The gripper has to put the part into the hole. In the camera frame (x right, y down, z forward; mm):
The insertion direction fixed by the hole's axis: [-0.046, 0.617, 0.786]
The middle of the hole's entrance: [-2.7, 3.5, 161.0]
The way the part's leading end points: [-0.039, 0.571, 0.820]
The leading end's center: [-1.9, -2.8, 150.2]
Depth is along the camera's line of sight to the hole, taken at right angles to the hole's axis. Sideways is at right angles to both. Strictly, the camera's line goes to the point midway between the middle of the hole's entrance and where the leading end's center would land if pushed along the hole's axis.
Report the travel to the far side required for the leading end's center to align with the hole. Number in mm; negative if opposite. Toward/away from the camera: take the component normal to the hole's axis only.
2
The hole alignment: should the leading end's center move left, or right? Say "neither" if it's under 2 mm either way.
neither
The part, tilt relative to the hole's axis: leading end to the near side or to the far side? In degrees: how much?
Far side, 3.3°
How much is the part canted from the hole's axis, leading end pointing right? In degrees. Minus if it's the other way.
0.3
